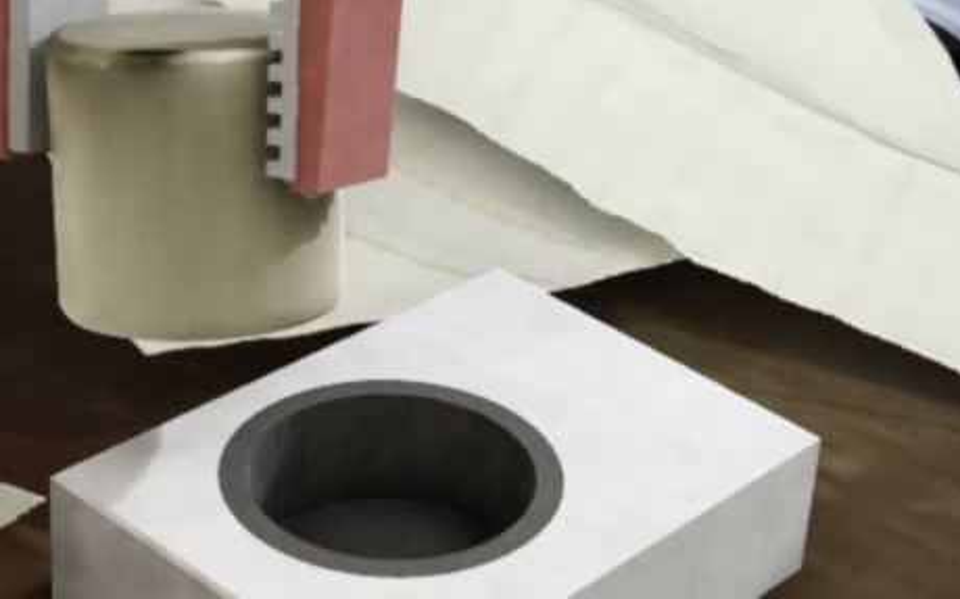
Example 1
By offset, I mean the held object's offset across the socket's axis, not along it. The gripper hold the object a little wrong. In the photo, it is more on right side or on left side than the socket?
Left side
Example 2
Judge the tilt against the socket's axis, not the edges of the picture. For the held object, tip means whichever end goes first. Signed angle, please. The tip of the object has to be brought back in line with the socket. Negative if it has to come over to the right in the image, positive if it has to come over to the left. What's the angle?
3.5°
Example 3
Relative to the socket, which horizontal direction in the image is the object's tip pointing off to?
Right
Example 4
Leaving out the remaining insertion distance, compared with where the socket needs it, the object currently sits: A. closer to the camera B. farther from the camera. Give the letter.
B
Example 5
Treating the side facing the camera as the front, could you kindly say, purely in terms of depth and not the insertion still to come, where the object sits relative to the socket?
Behind it
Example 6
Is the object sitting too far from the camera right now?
Yes
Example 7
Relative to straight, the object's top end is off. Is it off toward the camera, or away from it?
away
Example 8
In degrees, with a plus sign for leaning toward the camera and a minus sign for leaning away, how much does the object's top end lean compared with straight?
-14.4°
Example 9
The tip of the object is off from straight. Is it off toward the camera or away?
toward
